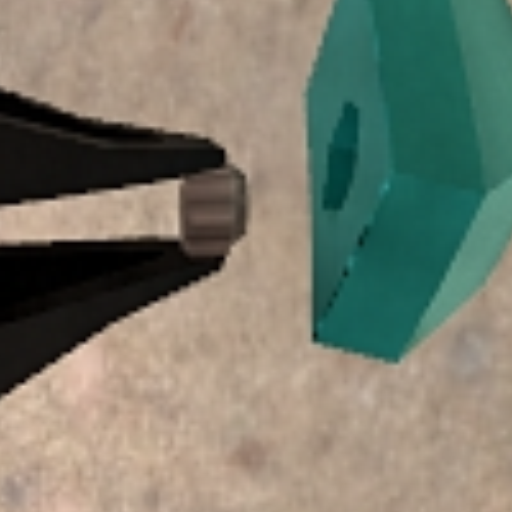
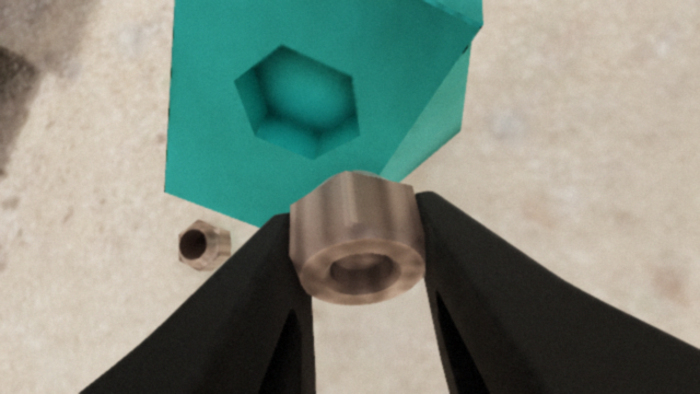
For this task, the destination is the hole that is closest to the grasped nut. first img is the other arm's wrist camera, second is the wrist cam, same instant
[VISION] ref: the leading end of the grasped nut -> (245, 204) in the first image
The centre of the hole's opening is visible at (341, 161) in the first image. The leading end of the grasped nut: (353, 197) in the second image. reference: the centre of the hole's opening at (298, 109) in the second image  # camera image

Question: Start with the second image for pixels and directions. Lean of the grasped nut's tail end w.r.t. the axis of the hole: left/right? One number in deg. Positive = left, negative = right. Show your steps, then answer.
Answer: Leading end at (353, 197)
10 mm back along its center line: (358, 244)
If it were straight, that would be at (342, 244)
The difference has a component of 15.7 px right
At about 6.36 px/mm, that's 15.7 / 6.36 = 2.5 mm
Its tail end leans asin(2.5 / 10) = 14° that way, so its leading end points left
=> -14

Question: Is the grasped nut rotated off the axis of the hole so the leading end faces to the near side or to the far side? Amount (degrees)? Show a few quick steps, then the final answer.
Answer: Leading end at (353, 197)
10 mm back along its center line: (358, 244)
If it were straight, that would be at (342, 244)
The difference has a component of 3.0 px to the near side
At about 3.72 px/mm, that's 3.0 / 3.72 = 0.8 mm
Its tail end leans asin(0.8 / 10) = 5° that way, so its leading end points to the far side
=> 5° to the far side
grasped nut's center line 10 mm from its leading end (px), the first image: (205, 206)
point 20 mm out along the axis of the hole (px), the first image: (263, 142)
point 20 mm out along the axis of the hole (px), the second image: (268, 178)
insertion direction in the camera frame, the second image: [0.18, -0.74, 0.65]
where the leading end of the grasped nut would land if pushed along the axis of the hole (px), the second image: (370, 123)
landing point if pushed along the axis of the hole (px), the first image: (321, 222)
